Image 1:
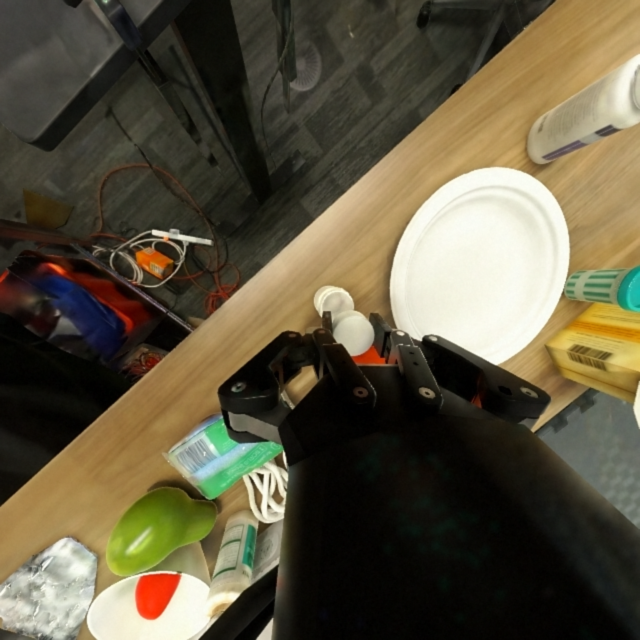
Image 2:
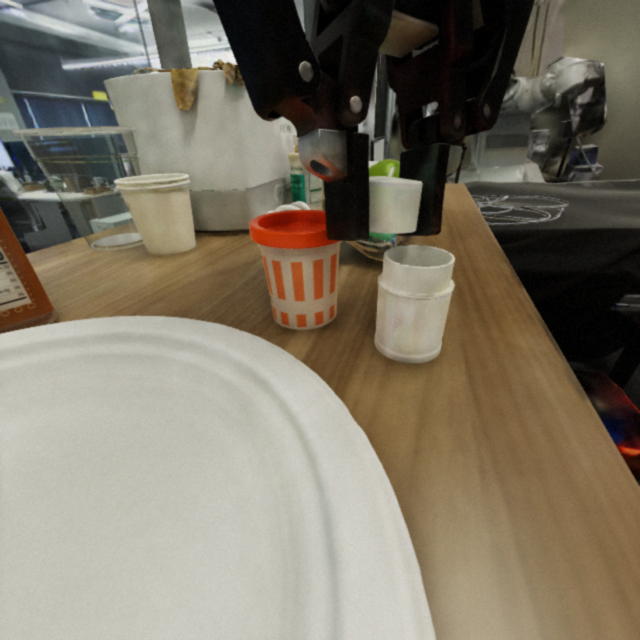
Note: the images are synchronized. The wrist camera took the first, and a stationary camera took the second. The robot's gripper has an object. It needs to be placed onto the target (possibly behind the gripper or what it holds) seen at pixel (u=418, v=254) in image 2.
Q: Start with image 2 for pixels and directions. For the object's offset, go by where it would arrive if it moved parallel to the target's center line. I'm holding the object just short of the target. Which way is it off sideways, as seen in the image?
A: Left.
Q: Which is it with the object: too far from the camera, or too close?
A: Too far from the camera, 5.9 mm.
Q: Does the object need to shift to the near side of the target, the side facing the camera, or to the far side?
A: near
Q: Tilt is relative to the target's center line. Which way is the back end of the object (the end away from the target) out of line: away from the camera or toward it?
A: Away from the camera
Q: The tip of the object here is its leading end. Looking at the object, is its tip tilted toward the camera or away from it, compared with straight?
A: toward
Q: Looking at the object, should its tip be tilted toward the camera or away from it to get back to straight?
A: away
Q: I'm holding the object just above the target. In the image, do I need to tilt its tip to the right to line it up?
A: Yes
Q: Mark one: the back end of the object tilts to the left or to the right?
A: right
